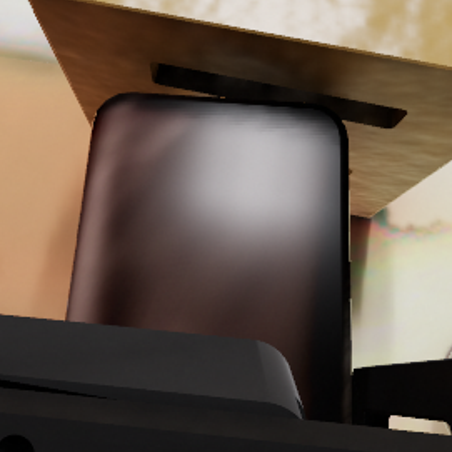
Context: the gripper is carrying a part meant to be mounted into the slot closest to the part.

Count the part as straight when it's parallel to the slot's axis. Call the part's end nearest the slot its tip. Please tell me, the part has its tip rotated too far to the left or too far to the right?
Too far to the left.
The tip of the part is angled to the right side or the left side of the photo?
It is angled to the left side.
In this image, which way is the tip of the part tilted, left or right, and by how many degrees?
Left, 8 degrees
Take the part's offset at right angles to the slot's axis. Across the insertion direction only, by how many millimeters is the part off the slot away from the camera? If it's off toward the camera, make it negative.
-2.2 mm
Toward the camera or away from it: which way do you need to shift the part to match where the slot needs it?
Away
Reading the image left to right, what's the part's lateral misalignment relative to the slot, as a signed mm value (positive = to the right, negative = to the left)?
-16.0 mm
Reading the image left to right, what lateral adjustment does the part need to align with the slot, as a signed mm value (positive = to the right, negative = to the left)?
+16.0 mm
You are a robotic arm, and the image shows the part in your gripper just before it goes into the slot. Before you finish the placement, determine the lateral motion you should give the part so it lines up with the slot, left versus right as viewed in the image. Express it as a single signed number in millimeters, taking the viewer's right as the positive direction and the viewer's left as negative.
+16.0 mm
